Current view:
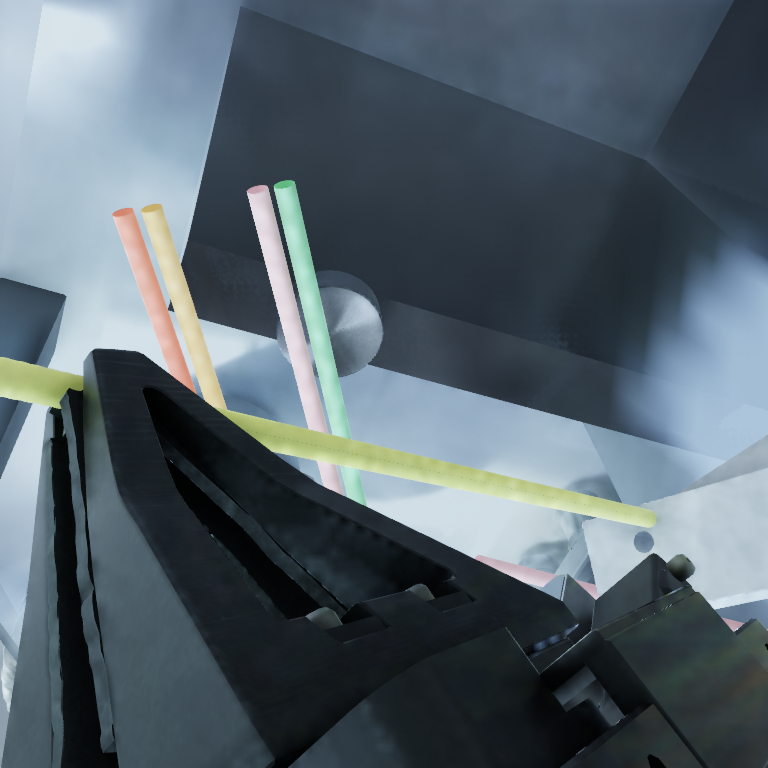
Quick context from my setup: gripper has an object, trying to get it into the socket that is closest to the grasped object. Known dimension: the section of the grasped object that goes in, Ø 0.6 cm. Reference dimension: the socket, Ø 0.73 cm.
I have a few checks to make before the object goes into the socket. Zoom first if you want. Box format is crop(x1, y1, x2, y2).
crop(590, 450, 720, 580)
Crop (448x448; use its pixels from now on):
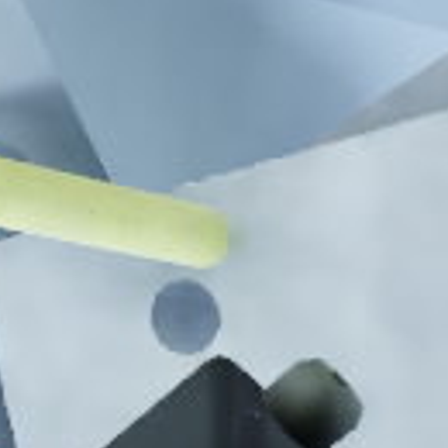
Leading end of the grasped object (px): x=200, y=236
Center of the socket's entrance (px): x=185, y=317
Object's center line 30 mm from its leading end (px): x=48, y=203
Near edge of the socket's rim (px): x=220, y=323
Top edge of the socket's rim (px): x=189, y=279
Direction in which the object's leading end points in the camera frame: [0.67, 0.21, 0.71]
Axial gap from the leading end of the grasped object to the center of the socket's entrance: 4.4 mm
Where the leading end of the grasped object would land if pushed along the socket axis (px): x=220, y=239
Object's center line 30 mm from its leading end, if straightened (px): x=50, y=209
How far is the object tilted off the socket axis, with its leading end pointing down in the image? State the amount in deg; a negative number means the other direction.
1
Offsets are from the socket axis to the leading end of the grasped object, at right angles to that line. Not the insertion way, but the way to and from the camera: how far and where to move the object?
2.6 mm farther from the camera
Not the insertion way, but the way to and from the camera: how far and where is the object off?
2.6 mm too close to the camera
